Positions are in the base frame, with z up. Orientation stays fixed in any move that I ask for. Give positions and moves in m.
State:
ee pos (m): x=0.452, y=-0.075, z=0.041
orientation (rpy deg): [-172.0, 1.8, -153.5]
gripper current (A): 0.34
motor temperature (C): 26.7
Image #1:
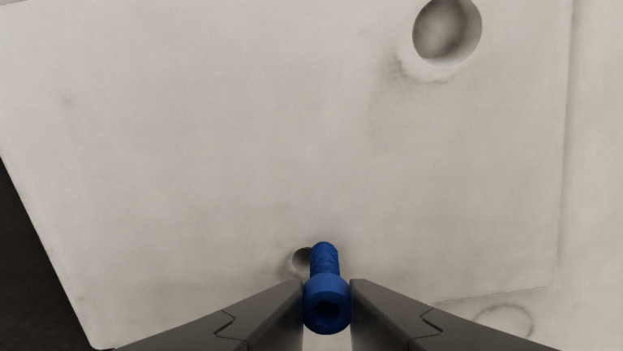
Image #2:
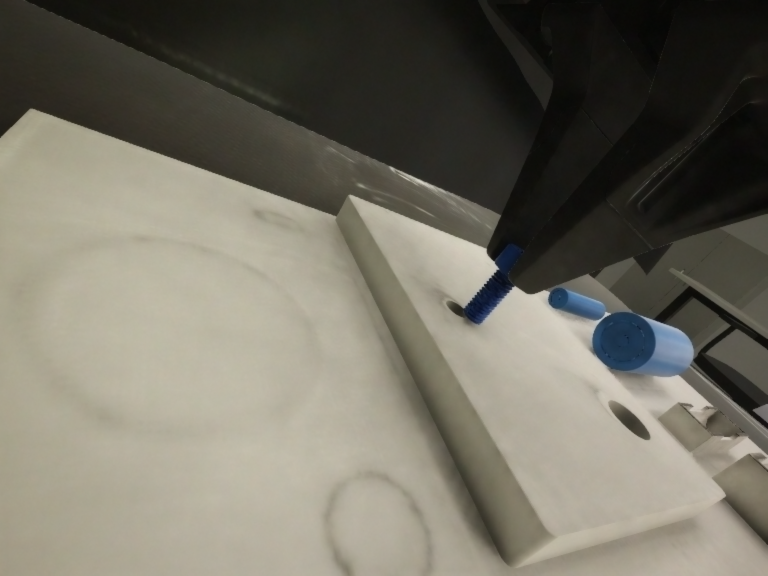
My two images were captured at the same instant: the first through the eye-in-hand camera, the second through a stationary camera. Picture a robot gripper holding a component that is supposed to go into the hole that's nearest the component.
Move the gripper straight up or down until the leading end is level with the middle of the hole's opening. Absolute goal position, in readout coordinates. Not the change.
x=0.452, y=-0.075, z=0.040
